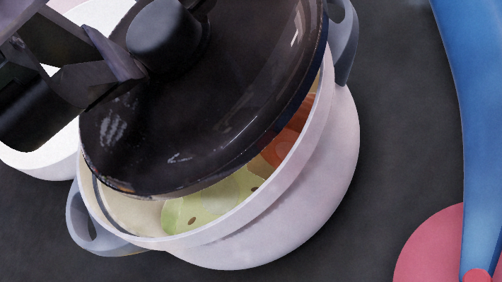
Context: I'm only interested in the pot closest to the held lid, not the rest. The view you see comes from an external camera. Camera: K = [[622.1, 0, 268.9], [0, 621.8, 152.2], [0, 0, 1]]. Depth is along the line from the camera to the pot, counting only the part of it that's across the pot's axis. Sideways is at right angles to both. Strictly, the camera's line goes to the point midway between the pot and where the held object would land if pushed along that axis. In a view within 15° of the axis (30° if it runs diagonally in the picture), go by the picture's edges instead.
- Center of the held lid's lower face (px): [199, 70]
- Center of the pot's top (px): [189, 102]
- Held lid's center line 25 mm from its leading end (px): [159, 31]
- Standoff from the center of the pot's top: 3.6 mm
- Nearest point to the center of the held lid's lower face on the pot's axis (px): [183, 97]
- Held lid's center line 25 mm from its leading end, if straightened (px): [160, 31]
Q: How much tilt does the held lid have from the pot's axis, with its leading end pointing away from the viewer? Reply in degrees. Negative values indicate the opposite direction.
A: -2
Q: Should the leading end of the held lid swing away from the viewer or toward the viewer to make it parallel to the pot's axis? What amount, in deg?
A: Away, 2°
